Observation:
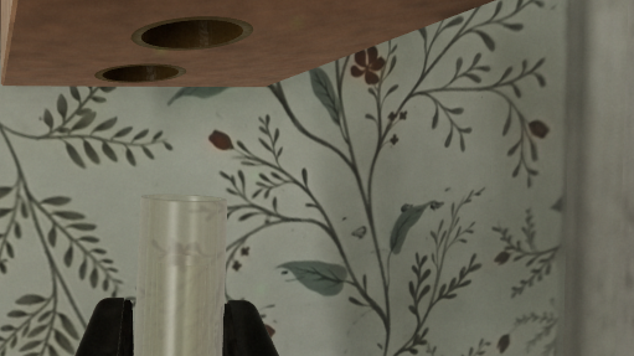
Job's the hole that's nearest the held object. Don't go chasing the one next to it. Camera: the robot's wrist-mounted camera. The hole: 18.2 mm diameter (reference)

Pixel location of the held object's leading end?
(184, 197)
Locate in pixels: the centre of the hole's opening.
(192, 35)
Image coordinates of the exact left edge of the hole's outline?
(141, 38)
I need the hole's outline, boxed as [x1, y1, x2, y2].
[141, 19, 243, 48]
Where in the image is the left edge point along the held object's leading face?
(140, 195)
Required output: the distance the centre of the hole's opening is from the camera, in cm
9.6 cm
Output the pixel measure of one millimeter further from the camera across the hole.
1.5
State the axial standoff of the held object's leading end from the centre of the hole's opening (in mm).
28
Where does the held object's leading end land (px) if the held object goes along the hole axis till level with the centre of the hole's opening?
(174, 39)
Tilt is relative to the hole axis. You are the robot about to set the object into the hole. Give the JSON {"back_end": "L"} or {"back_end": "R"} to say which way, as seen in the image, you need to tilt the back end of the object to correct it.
{"back_end": "R"}
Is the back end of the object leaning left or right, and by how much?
Left, 5.6°
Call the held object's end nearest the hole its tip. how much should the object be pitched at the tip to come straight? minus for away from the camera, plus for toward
-2.5°
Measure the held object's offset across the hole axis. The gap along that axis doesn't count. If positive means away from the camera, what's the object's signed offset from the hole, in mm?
+2 mm
